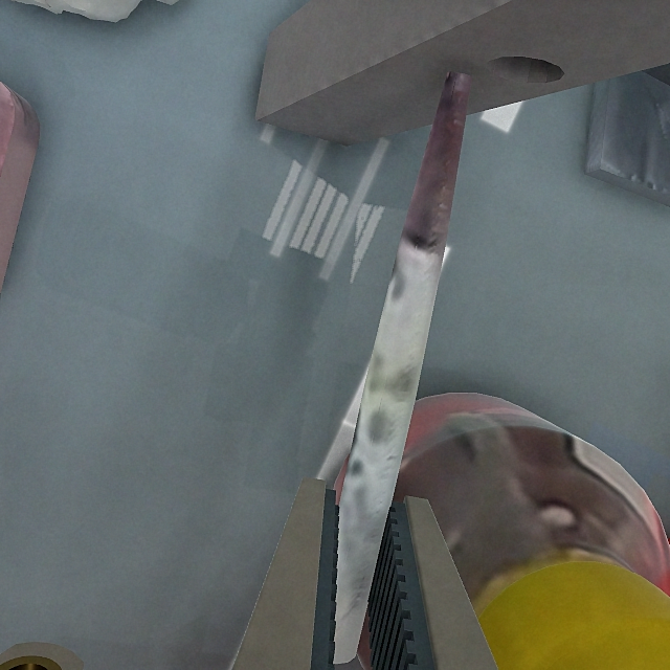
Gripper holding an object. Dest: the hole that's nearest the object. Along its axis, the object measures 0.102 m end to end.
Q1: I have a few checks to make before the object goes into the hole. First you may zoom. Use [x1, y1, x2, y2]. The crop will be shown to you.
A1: [350, 0, 670, 320]
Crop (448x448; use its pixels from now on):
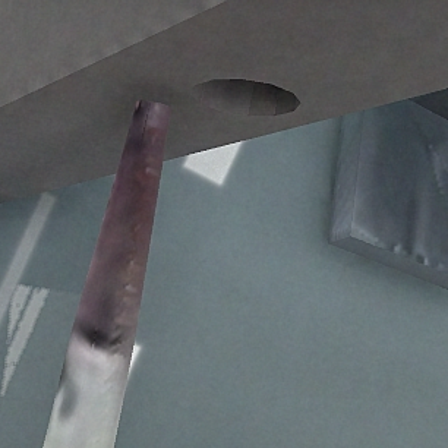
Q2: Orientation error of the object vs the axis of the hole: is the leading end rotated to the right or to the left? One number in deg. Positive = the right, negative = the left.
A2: 2
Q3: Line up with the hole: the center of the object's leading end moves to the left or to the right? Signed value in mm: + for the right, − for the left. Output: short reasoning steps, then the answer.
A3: Leading end at [154, 104], hole at [244, 98]
Gap along the axis ≈ 1.3 mm
Pushed straight in, it lands at [156, 92]
Its miss has a component of 88.1 px to the left
Scale that way ≈ 9.53 px/mm
Offset = 88.1 / 9.53 = 9.2 mm
Answer: 9.2
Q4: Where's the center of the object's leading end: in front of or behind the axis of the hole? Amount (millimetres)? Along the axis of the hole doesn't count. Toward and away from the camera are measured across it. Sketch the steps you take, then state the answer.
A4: Leading end at [154, 104], hole at [244, 98]
Gap along the axis ≈ 1.3 mm
Pushed straight in, it lands at [156, 92]
Its miss has a component of 4.7 px away from the viewer
Scale that way ≈ 3.35 px/mm
Offset = 4.7 / 3.35 = 1.4 mm
Answer: behind, 1.4 mm
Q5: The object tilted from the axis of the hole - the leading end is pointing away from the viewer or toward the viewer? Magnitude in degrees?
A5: toward, 8°
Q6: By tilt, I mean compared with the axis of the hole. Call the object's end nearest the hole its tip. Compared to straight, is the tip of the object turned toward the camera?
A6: Yes
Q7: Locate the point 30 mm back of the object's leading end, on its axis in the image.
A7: [93, 376]
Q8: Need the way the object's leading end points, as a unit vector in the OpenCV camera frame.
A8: [0.19, -0.96, -0.22]
